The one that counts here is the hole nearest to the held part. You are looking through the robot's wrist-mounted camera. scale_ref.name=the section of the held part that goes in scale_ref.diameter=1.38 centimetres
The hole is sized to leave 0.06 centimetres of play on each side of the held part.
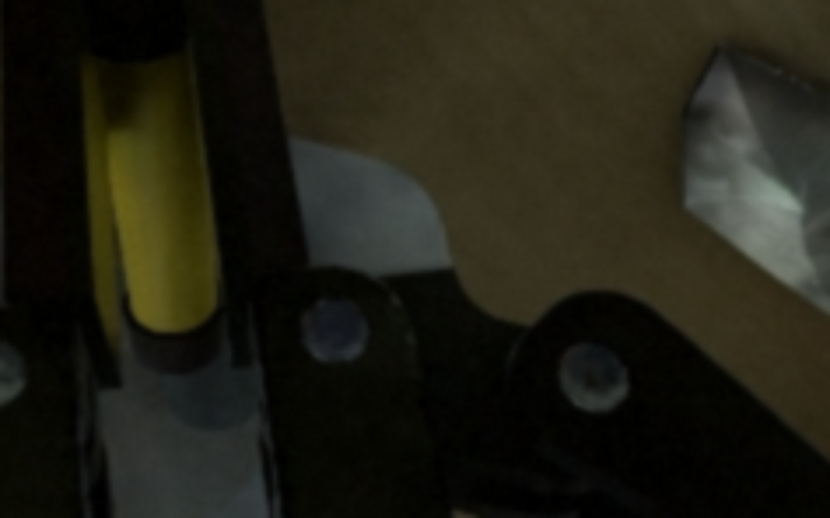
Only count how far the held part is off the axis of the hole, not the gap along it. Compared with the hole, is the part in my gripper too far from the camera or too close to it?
It's too far from the camera.
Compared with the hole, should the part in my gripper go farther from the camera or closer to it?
It should go closer to the camera.
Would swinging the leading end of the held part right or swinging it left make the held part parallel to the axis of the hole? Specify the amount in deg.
Right, 6°
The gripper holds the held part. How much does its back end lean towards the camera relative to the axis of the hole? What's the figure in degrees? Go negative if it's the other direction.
-11
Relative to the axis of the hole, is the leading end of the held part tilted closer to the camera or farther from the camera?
Closer
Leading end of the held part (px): (180, 348)
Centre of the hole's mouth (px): (217, 380)
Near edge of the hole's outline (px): (231, 428)
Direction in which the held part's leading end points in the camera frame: [0.05, 0.78, 0.63]
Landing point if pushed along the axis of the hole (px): (188, 374)
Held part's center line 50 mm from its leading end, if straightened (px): (104, 98)
